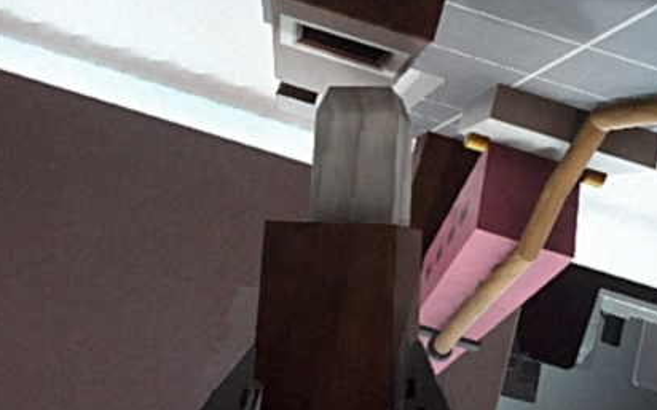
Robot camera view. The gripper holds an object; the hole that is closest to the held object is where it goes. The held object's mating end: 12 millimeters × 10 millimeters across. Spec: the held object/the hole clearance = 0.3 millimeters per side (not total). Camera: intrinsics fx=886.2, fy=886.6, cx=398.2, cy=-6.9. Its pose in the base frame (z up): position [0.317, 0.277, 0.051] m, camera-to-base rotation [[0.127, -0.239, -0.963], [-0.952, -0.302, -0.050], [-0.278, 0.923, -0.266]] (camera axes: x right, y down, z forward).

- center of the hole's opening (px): (340, 48)
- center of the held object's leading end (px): (367, 93)
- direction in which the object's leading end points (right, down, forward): [0.04, -0.96, 0.28]
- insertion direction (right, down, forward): [0.28, -0.92, 0.27]
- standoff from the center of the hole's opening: 4.0 mm
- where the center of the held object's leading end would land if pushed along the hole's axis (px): (376, 62)
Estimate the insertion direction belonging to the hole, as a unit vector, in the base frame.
[0.00, 0.00, -1.00]
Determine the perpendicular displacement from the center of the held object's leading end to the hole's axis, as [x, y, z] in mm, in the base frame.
[2.0, 4.9, 0.0]
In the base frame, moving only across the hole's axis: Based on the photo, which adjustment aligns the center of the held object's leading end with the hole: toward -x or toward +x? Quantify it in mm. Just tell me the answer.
+x, 2.0 mm
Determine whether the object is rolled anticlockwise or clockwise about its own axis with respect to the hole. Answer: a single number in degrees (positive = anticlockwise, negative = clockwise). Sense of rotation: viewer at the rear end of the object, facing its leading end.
17
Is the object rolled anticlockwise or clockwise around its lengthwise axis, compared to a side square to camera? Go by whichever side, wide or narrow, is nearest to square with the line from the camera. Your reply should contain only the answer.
anticlockwise
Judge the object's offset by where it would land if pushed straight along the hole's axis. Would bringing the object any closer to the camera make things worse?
No
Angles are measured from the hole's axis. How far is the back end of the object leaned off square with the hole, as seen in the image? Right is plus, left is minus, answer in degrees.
14°
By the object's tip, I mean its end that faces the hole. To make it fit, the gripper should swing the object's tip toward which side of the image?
Right
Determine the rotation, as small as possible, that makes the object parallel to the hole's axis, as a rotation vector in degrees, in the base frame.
[-14, -2, 0]
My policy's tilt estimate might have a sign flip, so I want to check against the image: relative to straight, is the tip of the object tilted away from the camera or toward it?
The tip is tilted away from the camera.
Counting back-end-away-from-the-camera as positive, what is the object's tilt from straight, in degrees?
-2 degrees
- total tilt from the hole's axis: 14°
